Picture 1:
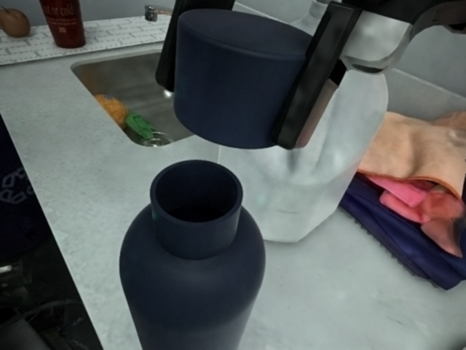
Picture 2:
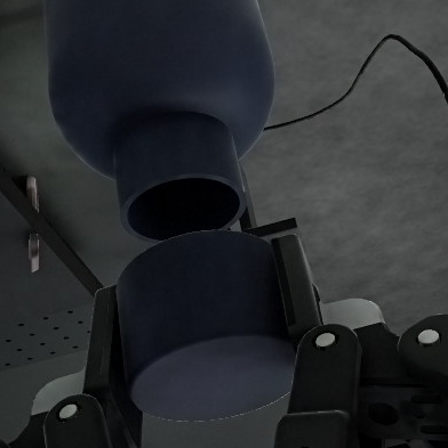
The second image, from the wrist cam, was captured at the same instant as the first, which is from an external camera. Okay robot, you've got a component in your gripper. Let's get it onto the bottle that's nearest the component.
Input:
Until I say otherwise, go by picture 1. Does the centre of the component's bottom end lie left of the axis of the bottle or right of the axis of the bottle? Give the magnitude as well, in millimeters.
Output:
Right, 11.4 mm
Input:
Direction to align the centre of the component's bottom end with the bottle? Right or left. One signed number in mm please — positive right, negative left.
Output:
-11.4
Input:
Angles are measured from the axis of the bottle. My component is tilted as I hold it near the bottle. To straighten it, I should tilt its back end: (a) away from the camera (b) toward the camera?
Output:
b
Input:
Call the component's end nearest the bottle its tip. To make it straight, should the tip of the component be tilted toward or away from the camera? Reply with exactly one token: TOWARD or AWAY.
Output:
AWAY
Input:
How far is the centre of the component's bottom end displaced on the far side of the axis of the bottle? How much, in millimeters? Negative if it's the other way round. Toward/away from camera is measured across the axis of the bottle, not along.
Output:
9.1
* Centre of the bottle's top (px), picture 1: (197, 189)
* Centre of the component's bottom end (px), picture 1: (234, 114)
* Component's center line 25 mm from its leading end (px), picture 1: (250, 39)
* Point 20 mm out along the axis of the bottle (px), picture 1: (199, 149)
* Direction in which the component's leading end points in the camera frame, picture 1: [-0.18, 0.75, 0.64]
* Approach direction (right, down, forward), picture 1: [-0.11, 0.73, 0.68]
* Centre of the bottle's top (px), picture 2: (183, 211)
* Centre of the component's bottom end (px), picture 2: (200, 278)
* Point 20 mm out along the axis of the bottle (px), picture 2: (194, 272)
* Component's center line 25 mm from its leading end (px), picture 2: (217, 370)
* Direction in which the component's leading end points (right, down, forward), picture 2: [-0.16, -0.74, 0.65]
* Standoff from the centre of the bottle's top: 29.7 mm
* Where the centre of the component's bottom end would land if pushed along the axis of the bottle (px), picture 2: (183, 182)
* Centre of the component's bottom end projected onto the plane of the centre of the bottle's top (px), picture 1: (226, 176)
